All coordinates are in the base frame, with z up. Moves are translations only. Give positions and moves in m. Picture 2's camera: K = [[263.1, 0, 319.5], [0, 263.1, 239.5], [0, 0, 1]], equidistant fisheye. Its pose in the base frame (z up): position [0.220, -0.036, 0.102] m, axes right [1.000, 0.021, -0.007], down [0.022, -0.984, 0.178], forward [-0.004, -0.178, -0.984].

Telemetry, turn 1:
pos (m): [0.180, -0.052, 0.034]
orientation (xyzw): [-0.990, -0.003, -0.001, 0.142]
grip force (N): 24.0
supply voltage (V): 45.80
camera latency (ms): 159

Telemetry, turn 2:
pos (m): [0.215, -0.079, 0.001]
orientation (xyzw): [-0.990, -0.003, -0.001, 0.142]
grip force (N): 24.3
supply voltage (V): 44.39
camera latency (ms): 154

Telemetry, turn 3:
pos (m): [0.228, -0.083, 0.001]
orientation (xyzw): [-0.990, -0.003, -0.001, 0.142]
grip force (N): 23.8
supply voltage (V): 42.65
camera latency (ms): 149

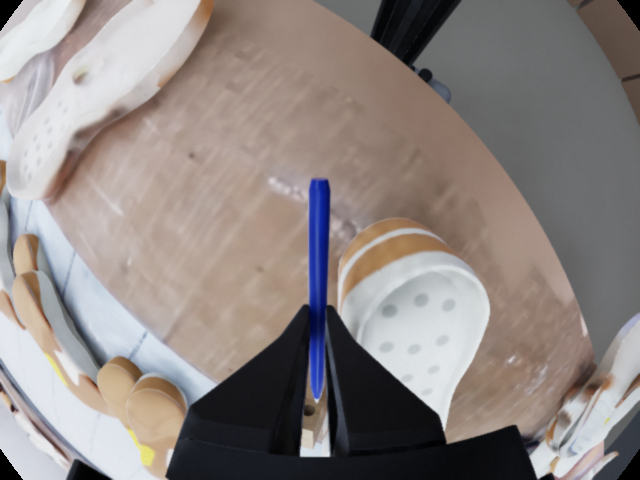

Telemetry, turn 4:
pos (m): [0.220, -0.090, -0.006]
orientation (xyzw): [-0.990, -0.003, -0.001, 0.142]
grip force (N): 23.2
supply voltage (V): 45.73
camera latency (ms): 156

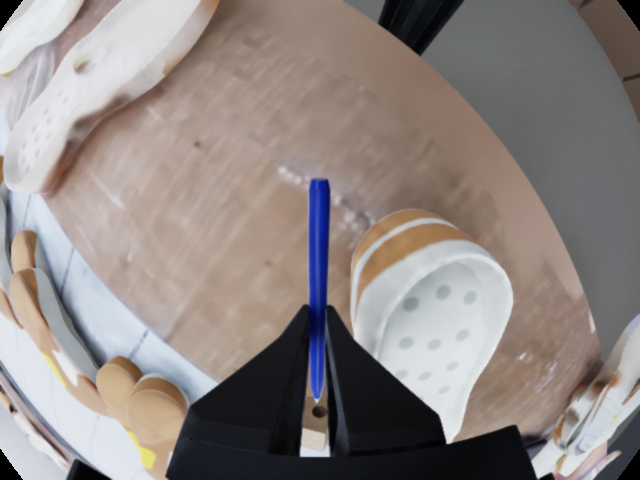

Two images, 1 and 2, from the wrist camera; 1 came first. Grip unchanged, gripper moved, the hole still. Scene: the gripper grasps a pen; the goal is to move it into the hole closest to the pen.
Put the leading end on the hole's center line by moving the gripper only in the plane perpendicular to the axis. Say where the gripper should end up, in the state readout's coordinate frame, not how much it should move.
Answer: [0.222, -0.090, -0.007]
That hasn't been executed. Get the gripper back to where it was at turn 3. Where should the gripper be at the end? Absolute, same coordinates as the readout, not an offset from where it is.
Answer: [0.228, -0.083, 0.001]
